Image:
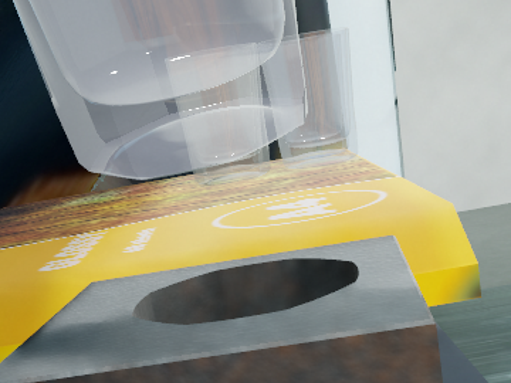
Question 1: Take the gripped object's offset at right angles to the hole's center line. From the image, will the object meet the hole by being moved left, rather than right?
No
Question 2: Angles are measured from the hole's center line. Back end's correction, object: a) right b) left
a
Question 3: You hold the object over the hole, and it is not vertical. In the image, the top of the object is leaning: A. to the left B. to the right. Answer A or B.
A
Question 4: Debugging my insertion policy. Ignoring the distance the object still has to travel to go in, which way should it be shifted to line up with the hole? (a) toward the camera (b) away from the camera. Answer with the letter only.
b
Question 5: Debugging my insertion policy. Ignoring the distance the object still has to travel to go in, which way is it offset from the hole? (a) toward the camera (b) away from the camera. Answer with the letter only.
a
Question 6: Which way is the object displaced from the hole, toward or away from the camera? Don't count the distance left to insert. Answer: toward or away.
toward
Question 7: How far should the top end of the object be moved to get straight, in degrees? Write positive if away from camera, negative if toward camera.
+13°
